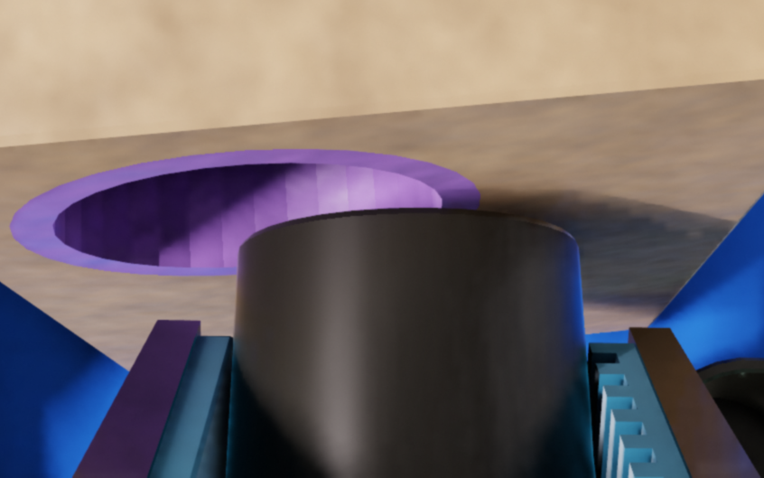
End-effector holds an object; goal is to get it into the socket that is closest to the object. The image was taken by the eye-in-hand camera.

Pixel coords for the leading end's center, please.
(409, 248)

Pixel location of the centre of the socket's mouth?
(252, 221)

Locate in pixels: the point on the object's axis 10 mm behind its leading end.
(410, 364)

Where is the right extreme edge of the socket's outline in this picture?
(442, 206)

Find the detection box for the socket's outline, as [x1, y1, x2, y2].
[54, 163, 441, 267]

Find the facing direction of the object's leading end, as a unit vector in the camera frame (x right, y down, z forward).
[-0.03, -0.95, 0.31]

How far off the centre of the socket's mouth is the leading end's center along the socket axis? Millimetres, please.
2.3 mm

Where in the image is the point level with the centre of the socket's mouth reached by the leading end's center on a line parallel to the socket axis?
(407, 223)

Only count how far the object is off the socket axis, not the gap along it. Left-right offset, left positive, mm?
-12.9 mm

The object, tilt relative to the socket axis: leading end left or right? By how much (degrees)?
5° right

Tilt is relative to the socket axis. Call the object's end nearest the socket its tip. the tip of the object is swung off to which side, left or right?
right

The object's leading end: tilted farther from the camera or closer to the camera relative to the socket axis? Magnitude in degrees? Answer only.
1° closer

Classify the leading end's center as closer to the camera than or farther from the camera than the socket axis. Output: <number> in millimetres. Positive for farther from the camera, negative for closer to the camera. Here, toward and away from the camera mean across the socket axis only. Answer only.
+4.5

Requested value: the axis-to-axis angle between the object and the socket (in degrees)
5
